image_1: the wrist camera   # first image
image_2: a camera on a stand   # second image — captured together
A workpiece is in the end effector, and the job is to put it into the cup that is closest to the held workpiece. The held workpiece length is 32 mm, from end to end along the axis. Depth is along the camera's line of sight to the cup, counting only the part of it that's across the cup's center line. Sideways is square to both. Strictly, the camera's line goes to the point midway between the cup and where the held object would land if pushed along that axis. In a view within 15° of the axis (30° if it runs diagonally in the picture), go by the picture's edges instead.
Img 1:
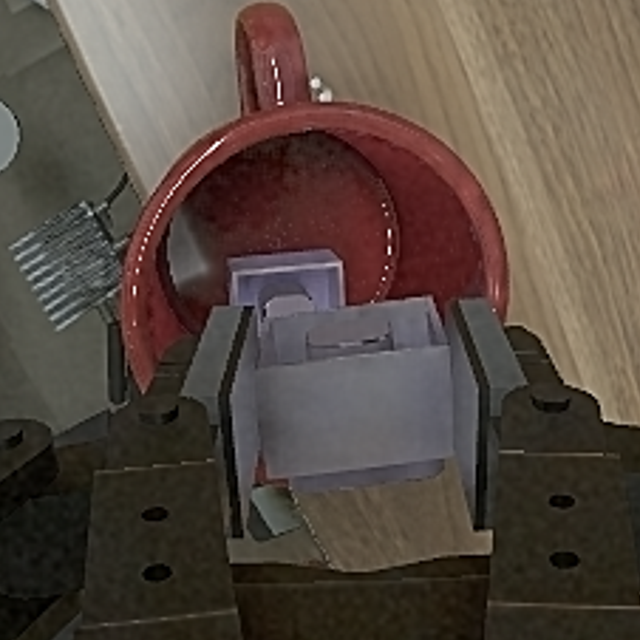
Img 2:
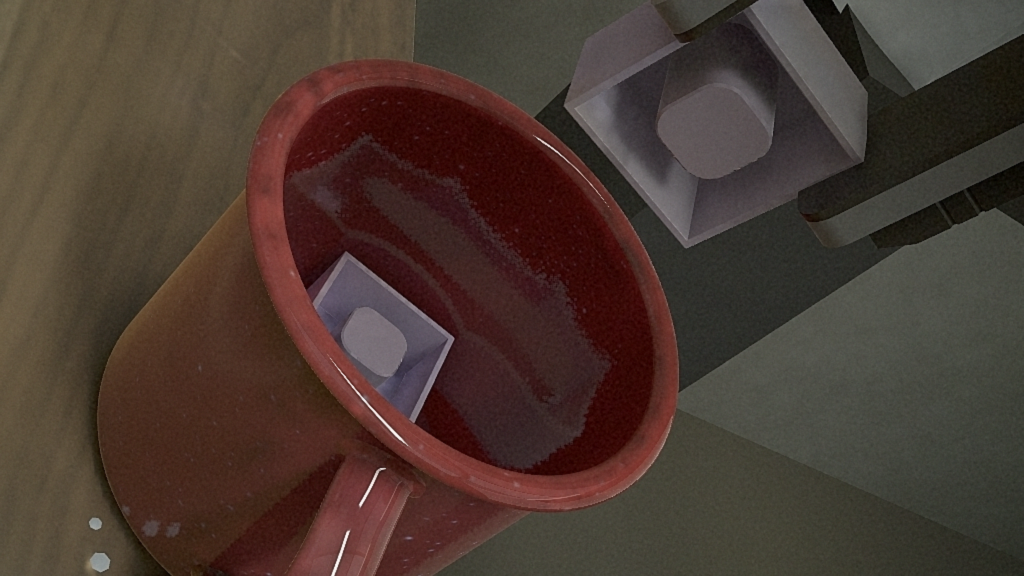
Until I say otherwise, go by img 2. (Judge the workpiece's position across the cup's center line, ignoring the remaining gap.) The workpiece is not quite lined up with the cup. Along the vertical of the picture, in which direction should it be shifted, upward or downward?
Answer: Upward

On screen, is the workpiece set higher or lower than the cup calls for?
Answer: lower

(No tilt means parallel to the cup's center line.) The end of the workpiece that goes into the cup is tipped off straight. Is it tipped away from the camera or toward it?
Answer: toward

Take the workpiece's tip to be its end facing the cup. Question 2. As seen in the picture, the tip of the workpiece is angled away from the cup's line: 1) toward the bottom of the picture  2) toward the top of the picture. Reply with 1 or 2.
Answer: 2

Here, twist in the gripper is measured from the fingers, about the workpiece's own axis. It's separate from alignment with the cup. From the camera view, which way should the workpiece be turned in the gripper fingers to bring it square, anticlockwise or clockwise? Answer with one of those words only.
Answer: clockwise

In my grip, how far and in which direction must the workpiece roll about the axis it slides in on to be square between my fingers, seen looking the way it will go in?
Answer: 6° clockwise
